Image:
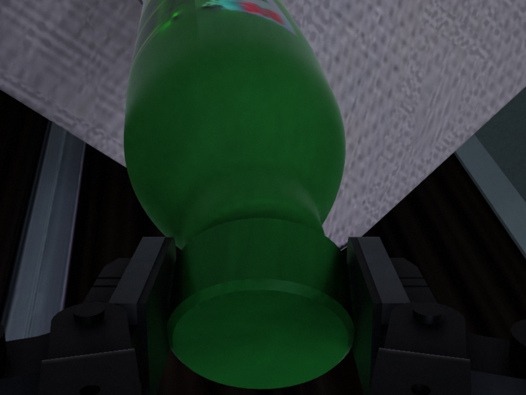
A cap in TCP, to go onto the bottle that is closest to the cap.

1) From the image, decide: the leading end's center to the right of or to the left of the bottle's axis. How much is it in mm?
0.1 mm right
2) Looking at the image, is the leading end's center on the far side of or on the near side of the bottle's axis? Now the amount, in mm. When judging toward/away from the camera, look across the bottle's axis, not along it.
0.3 mm to the far side
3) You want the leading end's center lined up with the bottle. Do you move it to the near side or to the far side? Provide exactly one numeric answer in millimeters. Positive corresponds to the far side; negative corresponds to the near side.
-0.3
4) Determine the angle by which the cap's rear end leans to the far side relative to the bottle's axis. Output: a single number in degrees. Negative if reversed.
+8
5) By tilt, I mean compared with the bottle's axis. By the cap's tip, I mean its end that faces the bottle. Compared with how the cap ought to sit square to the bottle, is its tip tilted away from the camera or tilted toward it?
Toward it
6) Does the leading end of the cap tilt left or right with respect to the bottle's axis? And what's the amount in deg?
9° right
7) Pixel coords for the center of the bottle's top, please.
[257, 262]
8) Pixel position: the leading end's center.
[261, 277]
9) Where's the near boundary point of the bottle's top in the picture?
[247, 206]
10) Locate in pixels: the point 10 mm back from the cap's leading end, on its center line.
[260, 313]
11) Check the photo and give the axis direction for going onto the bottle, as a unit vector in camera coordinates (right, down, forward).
[-0.14, -0.54, 0.83]
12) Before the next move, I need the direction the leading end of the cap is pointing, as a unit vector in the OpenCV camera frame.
[0.00, -0.68, 0.74]
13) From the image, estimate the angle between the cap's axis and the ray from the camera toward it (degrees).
52
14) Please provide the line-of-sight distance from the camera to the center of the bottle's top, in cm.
16.5 cm
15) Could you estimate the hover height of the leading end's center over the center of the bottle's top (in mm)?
5.1
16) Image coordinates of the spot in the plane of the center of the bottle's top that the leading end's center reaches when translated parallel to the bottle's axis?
[258, 263]
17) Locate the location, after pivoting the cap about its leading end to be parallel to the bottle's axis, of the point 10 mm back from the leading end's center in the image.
[267, 308]
